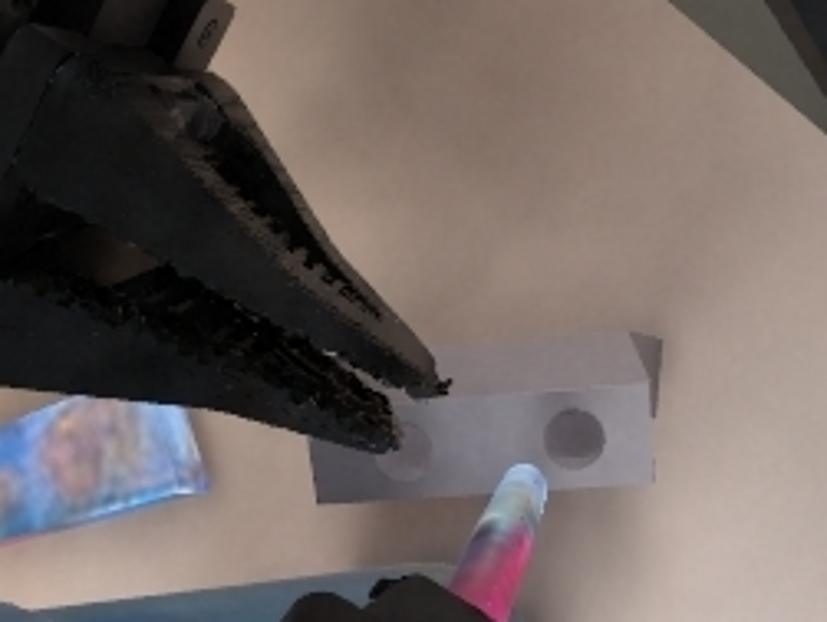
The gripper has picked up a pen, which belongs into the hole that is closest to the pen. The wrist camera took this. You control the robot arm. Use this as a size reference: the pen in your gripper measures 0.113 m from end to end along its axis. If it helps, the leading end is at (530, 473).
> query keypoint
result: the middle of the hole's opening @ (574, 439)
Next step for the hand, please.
Swing the pen's tail end 8° right and 8° to the far side, pivoting on its leading end. Move the pen 11.0 mm right and 4.9 mm to the near side. Then push it straight in.
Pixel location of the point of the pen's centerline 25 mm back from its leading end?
(515, 509)
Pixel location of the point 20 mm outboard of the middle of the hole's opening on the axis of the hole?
(581, 475)
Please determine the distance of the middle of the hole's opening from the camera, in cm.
24.6 cm
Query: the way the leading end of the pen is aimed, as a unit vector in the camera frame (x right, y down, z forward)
[0.26, -0.21, 0.94]
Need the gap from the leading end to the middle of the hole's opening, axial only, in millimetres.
4.9
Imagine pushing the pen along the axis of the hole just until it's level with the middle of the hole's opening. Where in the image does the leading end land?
(530, 464)
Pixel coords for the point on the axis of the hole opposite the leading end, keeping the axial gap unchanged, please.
(575, 447)
